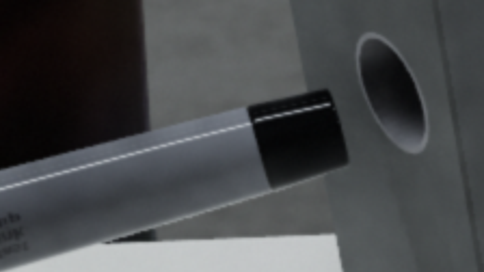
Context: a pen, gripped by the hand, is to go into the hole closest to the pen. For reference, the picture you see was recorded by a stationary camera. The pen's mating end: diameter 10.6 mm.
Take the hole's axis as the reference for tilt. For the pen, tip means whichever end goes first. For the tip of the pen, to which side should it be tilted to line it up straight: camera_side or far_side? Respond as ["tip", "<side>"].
["tip", "far_side"]

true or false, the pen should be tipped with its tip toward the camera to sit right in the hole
false

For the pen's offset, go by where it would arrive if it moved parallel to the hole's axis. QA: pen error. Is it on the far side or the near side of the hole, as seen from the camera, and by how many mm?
Far side, 6 mm

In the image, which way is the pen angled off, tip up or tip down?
Tip down

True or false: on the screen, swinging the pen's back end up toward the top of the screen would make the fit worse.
True
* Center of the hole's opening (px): x=391, y=93
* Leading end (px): x=342, y=126
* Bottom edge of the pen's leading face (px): x=353, y=165
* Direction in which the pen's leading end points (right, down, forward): [0.96, -0.27, 0.00]
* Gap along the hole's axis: 4 mm
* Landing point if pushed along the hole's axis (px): x=376, y=111
